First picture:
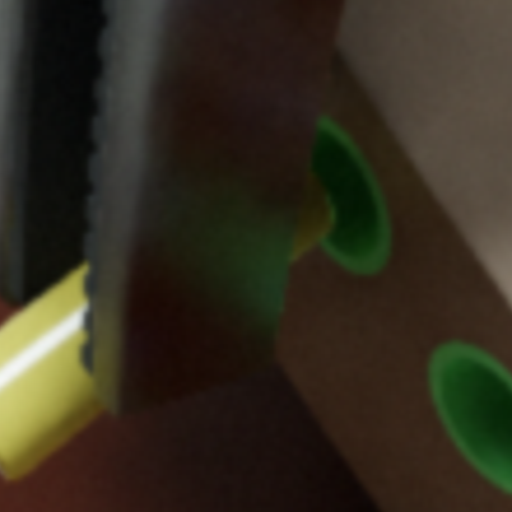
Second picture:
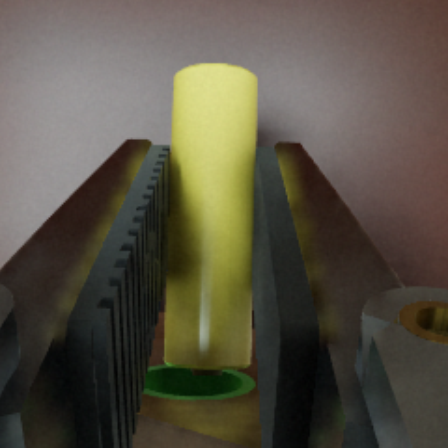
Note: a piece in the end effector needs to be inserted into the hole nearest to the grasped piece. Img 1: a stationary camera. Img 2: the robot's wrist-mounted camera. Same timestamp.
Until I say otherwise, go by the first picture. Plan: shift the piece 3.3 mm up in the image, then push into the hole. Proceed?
Not yet. That move goes the wrong way. Tilt the piece's back end 8.6° up in the image and 6.1° toward the camera, pivoting on its leading end. Shift the piece 3.3 mm down in the image. Then guide it straight in.
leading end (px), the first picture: (307, 175)
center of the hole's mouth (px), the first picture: (333, 193)
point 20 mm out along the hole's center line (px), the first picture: (196, 266)
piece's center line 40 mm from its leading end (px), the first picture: (40, 378)
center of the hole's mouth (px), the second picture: (190, 380)
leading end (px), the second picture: (207, 374)
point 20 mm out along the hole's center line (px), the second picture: (194, 260)
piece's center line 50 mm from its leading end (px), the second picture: (216, 75)
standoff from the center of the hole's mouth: 1.7 mm
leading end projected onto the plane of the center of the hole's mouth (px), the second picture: (206, 384)
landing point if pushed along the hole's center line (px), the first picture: (318, 170)
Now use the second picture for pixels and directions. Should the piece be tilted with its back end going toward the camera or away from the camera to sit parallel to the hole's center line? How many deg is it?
toward, 10.5°
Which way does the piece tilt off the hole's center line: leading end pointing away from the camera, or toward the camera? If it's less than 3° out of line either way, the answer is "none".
toward
